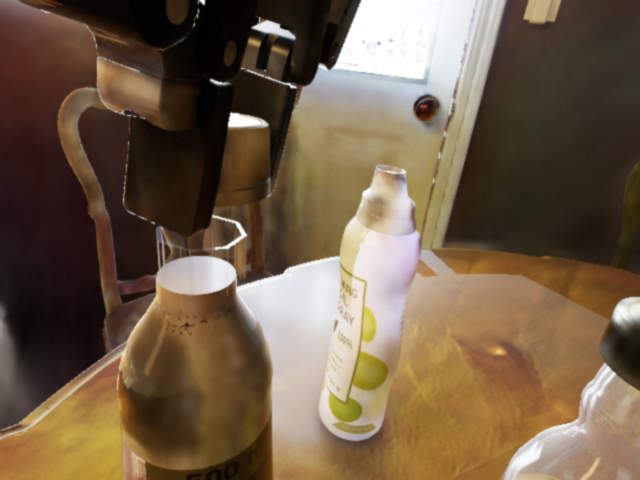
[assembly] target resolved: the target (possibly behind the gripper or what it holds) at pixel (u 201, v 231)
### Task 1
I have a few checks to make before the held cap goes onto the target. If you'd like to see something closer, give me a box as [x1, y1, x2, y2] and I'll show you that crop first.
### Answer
[70, 120, 300, 350]
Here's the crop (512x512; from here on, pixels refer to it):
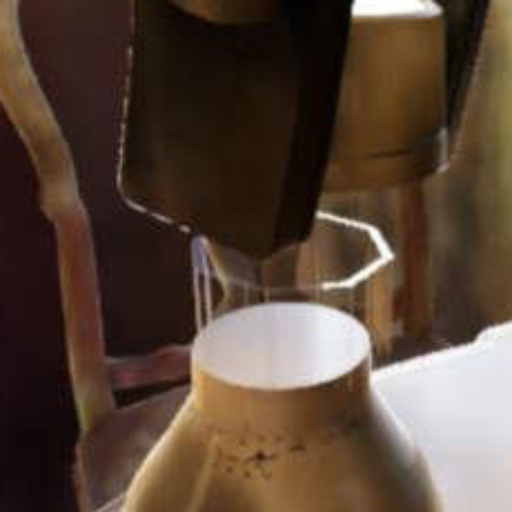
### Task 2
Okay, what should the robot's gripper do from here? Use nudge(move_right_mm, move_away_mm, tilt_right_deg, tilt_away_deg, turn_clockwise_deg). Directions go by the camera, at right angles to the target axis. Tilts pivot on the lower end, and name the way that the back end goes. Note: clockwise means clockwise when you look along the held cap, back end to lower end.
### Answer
nudge(-3.6, 2.4, 1, -1, 0)
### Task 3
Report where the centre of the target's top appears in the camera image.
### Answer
(293, 247)
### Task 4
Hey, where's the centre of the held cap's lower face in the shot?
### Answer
(319, 151)
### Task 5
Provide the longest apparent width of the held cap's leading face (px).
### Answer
261 px
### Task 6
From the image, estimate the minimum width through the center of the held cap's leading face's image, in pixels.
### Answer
74 px
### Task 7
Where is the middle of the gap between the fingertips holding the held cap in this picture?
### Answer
(301, 185)
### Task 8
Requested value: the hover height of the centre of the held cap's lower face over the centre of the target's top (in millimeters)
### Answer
15 mm
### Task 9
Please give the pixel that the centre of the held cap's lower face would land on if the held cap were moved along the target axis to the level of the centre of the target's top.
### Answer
(319, 254)
